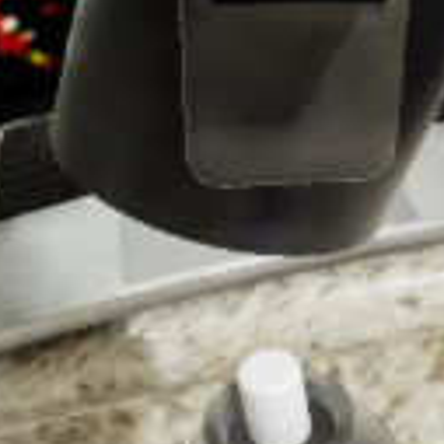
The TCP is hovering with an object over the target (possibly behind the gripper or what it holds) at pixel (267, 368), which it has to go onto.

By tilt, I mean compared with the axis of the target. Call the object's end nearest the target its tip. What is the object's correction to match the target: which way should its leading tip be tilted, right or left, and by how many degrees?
Right, 25.0 degrees
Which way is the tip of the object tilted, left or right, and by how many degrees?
Left, 25.0 degrees
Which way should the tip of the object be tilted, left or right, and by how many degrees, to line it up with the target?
Right, 25.0 degrees
